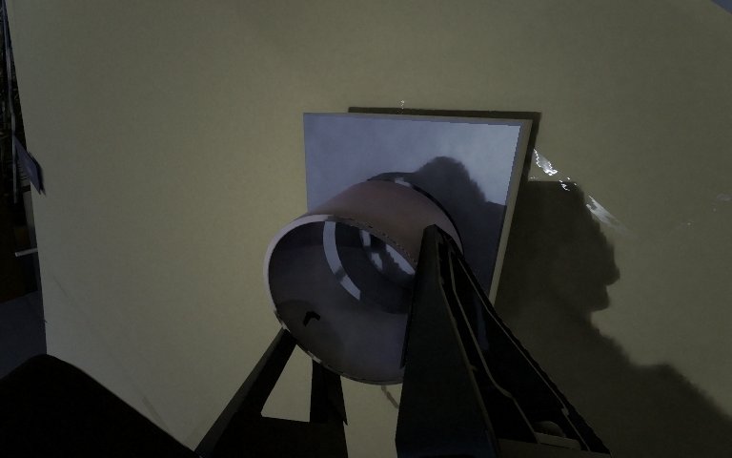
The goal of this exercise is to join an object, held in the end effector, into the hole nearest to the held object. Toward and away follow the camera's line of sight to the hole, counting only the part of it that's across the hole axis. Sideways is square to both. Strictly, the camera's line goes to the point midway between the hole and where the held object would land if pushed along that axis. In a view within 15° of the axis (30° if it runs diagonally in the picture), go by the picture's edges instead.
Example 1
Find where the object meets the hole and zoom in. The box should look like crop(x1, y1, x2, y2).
crop(310, 70, 590, 350)
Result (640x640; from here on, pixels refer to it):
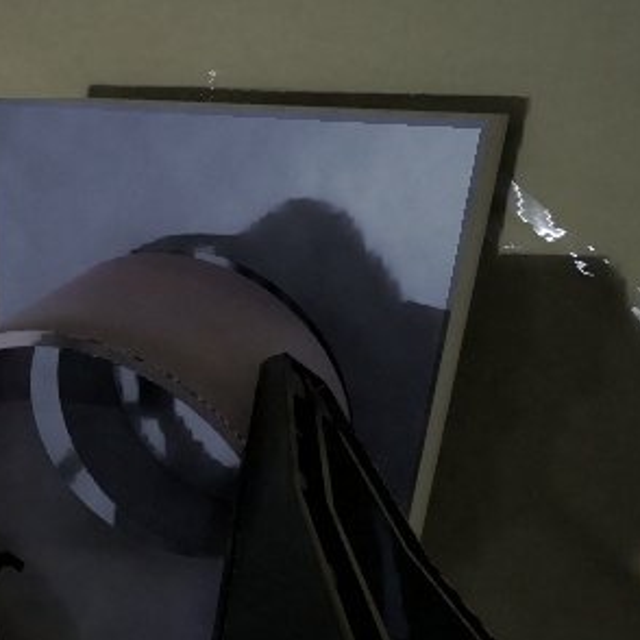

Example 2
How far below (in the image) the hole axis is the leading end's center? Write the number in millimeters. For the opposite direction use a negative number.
-0.6

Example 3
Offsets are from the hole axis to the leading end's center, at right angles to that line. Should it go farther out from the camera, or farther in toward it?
Farther out from the camera, 4.2 mm.

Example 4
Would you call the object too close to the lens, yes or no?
Yes

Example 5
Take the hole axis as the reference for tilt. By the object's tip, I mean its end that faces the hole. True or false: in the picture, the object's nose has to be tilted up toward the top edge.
False

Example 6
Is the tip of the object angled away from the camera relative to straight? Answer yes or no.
yes
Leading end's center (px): (171, 422)
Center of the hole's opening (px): (188, 411)
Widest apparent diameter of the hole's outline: 328 px
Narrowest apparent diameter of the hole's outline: 269 px
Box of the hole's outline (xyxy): [57, 251, 352, 555]
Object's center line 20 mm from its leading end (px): (137, 465)
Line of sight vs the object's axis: 35.5 degrees
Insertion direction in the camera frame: [0.51, -0.30, 0.80]
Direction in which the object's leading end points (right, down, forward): [0.41, -0.39, 0.83]
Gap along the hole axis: 14.4 mm
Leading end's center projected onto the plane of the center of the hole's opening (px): (197, 401)
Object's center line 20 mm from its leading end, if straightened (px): (128, 457)
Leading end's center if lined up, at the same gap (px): (161, 433)
